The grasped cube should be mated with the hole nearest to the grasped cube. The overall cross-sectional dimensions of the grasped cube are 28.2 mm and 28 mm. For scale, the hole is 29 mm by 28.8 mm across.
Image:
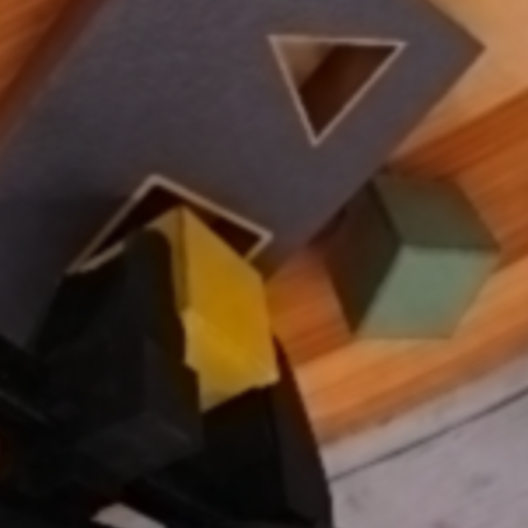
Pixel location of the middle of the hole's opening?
[169, 255]
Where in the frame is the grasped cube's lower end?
[170, 271]
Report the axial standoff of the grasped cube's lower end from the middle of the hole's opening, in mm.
1.5
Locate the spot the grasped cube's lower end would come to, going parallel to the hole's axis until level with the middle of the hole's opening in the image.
[170, 266]
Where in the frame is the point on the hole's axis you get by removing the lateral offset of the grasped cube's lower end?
[170, 260]
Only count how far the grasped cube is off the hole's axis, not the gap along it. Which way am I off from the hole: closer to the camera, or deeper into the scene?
Deeper into the scene.
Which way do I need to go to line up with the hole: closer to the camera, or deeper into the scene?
Closer to the camera.
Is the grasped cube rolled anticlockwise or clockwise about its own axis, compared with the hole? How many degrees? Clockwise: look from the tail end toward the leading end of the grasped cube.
14 deg clockwise
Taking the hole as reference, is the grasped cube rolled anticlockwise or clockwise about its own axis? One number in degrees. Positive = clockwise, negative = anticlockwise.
14
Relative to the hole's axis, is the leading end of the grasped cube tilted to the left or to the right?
right
